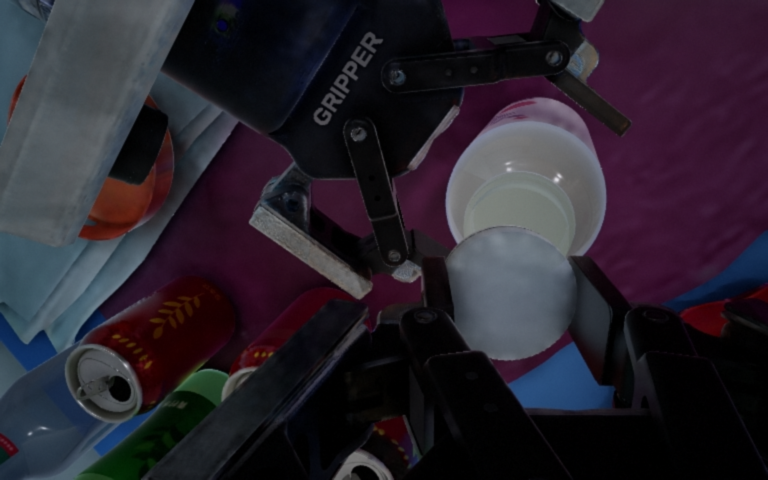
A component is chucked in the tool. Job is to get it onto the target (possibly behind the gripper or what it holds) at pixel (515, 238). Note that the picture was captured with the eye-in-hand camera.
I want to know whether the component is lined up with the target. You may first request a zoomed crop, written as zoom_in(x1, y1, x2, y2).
zoom_in(350, 140, 630, 420)
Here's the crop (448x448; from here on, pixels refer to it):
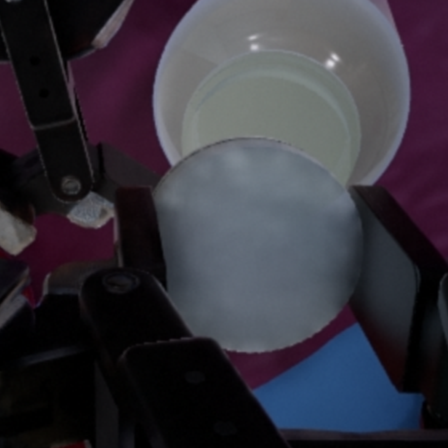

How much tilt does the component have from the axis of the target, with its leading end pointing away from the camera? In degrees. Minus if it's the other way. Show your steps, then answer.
Leading end at (245, 235)
10 mm back along its center line: (253, 252)
If it were straight, that would be at (241, 256)
The difference has a component of 6.3 px closer to the camera
At about 5.05 px/mm, that's 6.3 / 5.05 = 1.2 mm
Its back end leans asin(1.2 / 10) = 7° that way, so its leading end points farther from the camera
Answer: +7

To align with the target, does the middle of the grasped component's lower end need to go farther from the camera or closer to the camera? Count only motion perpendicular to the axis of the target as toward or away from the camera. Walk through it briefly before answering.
Leading end at (245, 235), target at (264, 157)
Gap along the axis ≈ 23.5 mm
Pushed straight on, it lands at (252, 193)
Its miss has a component of 37.2 px farther from the camera
Scale that way ≈ 4.41 px/mm
Offset = 37.2 / 4.41 = 8.4 mm
Answer: Closer

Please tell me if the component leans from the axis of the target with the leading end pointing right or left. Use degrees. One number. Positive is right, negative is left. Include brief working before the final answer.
Leading end at (245, 235)
10 mm back along its center line: (253, 252)
If it were straight, that would be at (241, 256)
The difference has a component of 10.9 px right
At about 5.67 px/mm, that's 10.9 / 5.67 = 1.9 mm
Its back end leans asin(1.9 / 10) = 11° that way, so its leading end points left
Answer: -11
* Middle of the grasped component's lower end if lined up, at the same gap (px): (258, 196)
